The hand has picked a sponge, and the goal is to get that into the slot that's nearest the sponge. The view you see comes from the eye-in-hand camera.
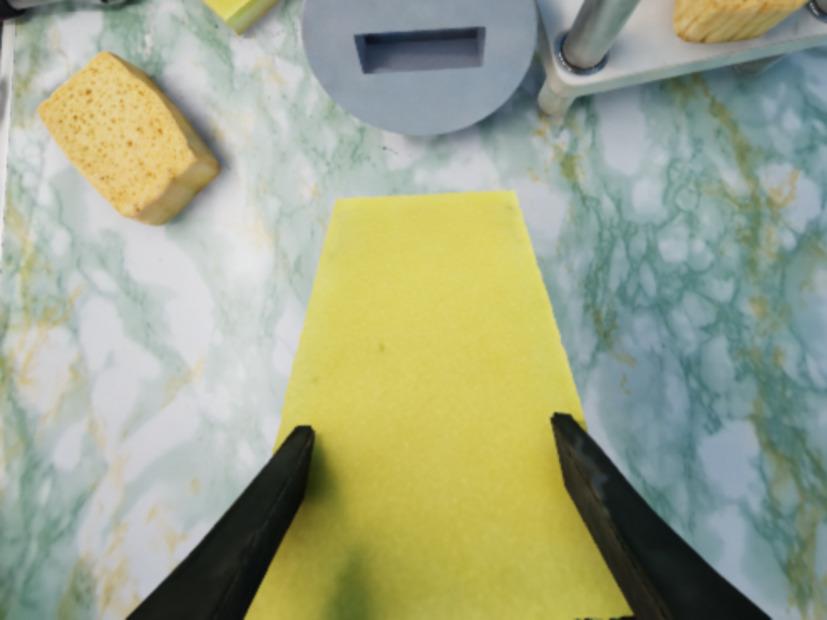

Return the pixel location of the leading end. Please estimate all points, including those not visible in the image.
(427, 214)
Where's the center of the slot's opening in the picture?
(421, 51)
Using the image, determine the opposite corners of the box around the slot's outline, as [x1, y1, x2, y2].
[353, 26, 485, 74]
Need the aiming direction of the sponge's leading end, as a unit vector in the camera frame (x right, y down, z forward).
[-0.06, -0.68, 0.73]
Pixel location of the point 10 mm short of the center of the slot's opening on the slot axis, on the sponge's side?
(422, 62)
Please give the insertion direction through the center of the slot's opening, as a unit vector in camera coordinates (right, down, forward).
[-0.06, -0.82, 0.57]
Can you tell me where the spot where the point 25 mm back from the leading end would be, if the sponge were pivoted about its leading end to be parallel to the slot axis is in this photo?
(430, 271)
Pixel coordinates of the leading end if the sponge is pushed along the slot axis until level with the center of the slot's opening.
(420, 51)
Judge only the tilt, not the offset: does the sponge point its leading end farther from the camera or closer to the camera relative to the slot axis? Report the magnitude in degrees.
13° farther
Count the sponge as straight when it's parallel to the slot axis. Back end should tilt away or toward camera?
away
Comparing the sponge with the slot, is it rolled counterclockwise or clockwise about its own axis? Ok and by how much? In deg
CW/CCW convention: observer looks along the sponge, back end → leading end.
1° clockwise
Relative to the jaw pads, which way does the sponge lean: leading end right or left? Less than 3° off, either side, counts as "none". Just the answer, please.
none
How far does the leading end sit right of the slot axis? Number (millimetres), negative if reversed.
-0.6
